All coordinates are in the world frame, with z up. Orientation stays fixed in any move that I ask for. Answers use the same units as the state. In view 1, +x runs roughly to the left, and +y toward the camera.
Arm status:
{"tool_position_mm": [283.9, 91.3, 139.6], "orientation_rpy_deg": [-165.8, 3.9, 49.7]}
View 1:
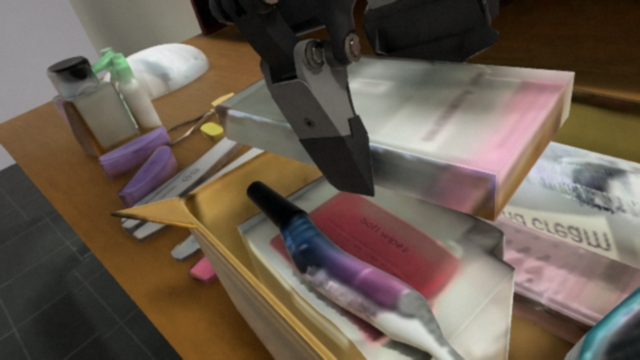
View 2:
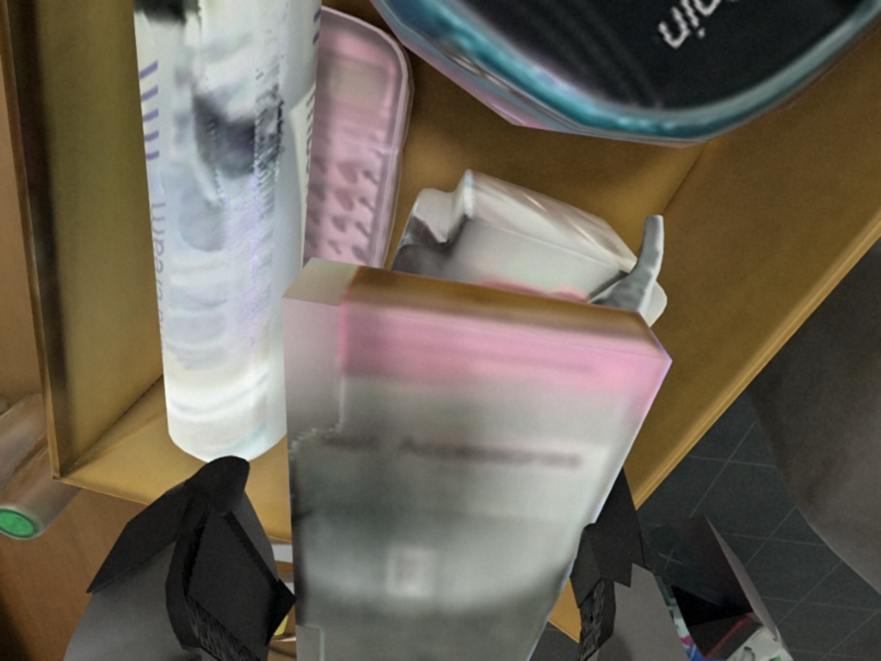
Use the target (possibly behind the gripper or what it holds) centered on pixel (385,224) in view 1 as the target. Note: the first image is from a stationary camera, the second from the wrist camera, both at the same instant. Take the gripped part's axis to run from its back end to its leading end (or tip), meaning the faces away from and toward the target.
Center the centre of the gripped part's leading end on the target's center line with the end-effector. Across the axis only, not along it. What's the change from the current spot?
[2.5, -3.1, 0.0]
